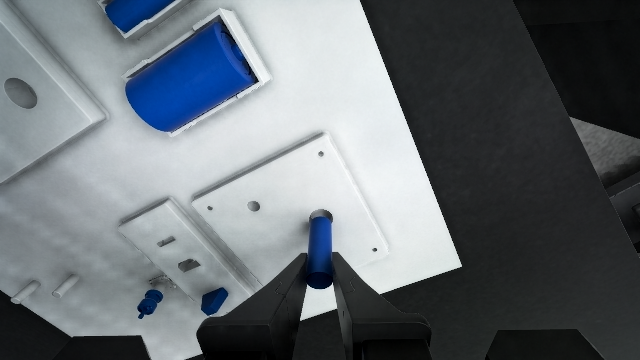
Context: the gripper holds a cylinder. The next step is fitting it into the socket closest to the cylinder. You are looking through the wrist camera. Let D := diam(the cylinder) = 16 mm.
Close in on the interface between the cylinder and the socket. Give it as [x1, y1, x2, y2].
[260, 200, 360, 300]
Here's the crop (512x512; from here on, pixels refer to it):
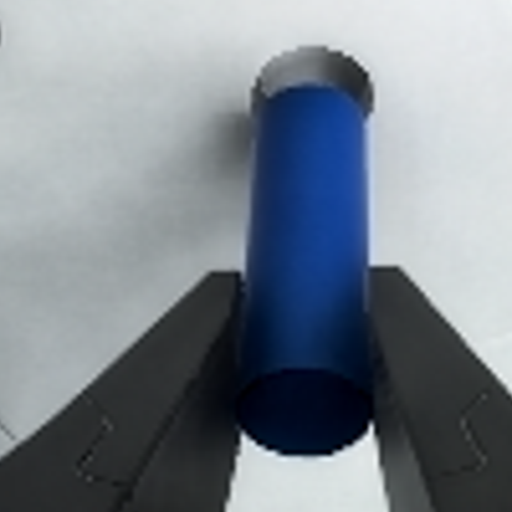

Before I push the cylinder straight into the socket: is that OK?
No. Swing the cylinder's back end 5° closer to the camera, pivoting on its leading end. Shift the cylinder 3.7 mm closer to the camera. Then push it straight in.

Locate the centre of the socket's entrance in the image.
x=312, y=98

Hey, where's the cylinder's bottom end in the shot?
x=310, y=124

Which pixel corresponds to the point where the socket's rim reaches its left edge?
x=252, y=97

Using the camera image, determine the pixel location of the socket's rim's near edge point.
x=313, y=47

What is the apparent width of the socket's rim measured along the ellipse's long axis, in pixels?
120 px

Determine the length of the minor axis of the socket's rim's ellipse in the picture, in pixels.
98 px

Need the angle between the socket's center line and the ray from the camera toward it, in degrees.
36°

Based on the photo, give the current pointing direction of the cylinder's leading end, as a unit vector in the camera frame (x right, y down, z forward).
[0.02, -0.54, 0.84]

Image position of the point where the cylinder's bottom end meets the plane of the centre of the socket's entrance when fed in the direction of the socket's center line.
x=310, y=119

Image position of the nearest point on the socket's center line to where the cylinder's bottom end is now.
x=312, y=102

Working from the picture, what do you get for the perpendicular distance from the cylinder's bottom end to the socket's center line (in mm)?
3.7 mm
